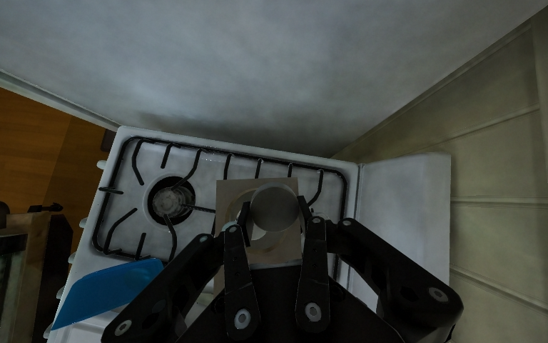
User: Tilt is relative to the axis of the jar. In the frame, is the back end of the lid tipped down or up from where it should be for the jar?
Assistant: down

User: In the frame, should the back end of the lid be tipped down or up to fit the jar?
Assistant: up

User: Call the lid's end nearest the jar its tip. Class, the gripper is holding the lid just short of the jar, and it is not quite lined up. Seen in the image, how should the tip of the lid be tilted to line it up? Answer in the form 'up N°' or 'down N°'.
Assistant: down 20°

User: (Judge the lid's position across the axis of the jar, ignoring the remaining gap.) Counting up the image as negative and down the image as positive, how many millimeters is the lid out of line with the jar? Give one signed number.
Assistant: -22.4 mm

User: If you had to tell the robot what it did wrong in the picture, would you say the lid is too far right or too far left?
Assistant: I'd say it's too far right.

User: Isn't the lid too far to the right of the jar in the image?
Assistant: Yes

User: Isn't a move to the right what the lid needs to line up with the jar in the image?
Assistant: No
